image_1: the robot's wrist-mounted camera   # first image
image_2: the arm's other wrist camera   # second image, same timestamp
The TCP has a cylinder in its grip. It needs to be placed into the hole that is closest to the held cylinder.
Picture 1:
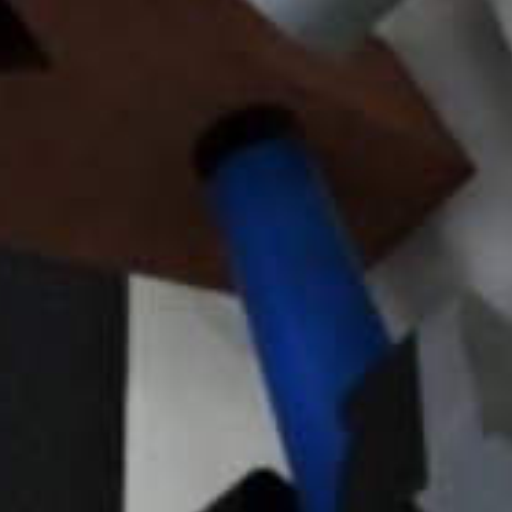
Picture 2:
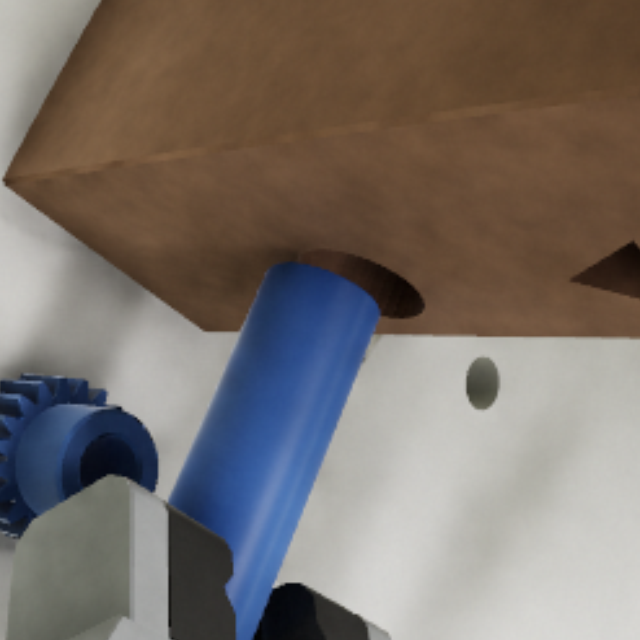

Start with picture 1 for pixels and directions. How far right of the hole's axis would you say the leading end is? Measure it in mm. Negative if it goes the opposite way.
0
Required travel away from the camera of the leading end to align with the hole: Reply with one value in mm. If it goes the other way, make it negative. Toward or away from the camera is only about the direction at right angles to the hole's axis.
-4
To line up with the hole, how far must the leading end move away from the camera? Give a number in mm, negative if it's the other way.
-4
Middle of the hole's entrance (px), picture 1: [250, 148]
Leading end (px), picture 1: [261, 174]
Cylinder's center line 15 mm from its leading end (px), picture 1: [295, 268]
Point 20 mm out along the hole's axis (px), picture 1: [300, 276]
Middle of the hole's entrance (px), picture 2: [360, 285]
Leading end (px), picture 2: [324, 289]
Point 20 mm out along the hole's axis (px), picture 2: [297, 437]
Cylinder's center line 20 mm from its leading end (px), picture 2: [262, 440]
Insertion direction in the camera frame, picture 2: [0.36, -0.86, 0.36]
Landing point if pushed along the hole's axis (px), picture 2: [330, 276]
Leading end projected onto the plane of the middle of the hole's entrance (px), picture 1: [257, 164]
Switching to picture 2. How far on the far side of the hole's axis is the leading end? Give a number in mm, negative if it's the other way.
1
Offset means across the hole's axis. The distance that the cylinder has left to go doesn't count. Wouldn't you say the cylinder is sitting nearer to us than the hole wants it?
No
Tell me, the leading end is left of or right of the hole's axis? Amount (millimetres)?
Left, 4 mm
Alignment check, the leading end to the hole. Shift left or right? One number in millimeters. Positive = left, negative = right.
-4
